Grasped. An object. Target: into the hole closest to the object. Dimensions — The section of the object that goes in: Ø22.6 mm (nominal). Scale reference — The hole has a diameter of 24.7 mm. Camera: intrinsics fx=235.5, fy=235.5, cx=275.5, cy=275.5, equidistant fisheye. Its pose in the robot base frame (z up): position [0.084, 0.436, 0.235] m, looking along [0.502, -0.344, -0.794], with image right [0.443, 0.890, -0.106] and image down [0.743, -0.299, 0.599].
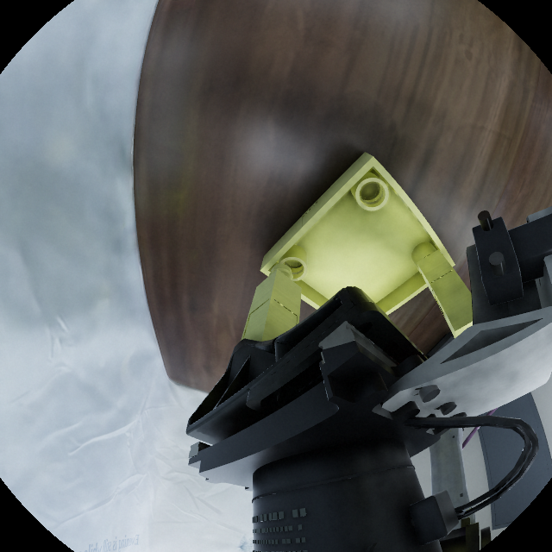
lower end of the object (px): (281, 271)
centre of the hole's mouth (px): (292, 269)
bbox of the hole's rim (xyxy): [280, 259, 304, 278]
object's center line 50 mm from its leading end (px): (275, 305)
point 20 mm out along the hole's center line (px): (291, 281)
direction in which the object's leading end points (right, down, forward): [0.13, -0.59, 0.80]
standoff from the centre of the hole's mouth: 12.6 mm
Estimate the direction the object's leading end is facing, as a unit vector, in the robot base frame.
[0.01, 0.02, -1.00]
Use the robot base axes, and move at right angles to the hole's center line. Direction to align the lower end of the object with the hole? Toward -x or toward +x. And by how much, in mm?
+x, 9.7 mm
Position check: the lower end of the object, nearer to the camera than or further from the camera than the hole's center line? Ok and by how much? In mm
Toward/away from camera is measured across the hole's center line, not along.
nearer, 4.9 mm
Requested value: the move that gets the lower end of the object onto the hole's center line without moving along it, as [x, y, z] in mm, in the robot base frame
[9.7, 7.0, 0.0]
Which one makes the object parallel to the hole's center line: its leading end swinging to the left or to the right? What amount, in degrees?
left, 1.2 degrees
